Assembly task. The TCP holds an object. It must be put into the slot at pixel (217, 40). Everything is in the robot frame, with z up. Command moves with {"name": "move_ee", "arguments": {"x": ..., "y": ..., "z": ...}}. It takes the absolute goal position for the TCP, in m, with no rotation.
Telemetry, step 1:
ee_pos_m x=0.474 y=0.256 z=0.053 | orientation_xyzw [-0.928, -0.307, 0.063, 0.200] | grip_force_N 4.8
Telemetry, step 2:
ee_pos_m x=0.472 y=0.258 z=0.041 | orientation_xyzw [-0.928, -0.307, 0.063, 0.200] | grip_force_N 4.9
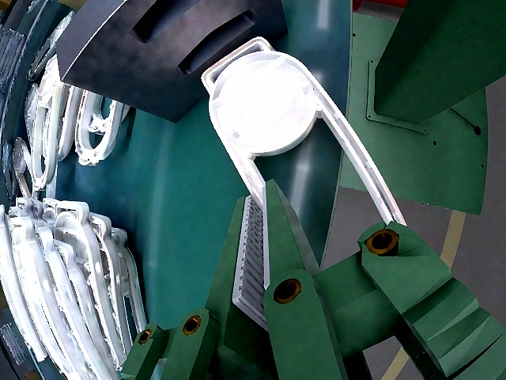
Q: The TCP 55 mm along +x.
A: {"name": "move_ee", "arguments": {"x": 0.527, "y": 0.258, "z": 0.041}}

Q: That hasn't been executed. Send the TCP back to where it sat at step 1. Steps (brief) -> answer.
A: Now at x=0.472 y=0.258 z=0.041
Move by x=0.002 y=-0.002 z=0.012
x: 0.472 + 0.002 = 0.474
y: 0.258 - 0.002 = 0.256
z: 0.041 + 0.012 = 0.053
=> {"name": "move_ee", "arguments": {"x": 0.474, "y": 0.256, "z": 0.053}}

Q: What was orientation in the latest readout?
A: [-0.928, -0.307, 0.063, 0.200]
